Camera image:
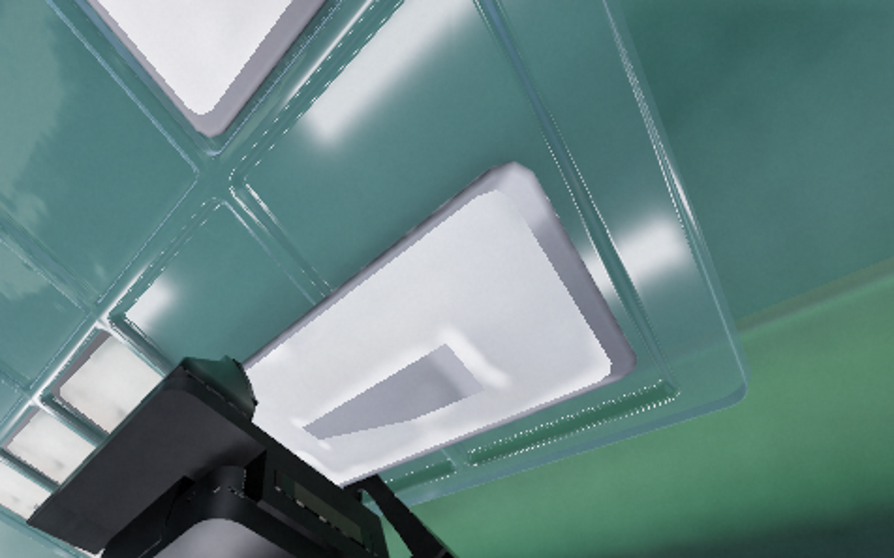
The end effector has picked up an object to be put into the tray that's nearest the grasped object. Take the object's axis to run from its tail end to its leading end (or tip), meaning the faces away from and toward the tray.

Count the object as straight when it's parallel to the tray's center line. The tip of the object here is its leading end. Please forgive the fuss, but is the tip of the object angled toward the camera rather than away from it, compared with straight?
Yes
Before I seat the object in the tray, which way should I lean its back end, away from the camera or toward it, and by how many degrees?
Toward the camera, by 4 degrees.
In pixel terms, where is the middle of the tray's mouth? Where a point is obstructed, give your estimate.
[362, 352]
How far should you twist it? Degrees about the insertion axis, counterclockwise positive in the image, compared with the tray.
-2
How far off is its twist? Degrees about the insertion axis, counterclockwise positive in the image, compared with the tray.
+2
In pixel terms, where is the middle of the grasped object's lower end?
[357, 395]
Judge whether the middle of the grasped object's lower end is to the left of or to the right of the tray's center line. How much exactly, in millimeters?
1.3 mm right
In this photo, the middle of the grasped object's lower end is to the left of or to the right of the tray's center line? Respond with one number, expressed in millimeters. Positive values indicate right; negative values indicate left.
1.3
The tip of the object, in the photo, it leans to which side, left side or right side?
left
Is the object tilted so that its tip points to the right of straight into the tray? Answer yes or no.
no
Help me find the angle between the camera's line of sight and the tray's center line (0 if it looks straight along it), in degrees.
33
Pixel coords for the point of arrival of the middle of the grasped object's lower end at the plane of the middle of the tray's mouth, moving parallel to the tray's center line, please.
[363, 361]
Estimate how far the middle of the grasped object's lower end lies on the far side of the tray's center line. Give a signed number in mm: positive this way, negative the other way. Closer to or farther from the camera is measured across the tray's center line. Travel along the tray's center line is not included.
4.9
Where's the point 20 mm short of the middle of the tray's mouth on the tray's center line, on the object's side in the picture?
[357, 377]
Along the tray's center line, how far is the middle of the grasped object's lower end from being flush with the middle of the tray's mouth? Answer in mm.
25.7 mm
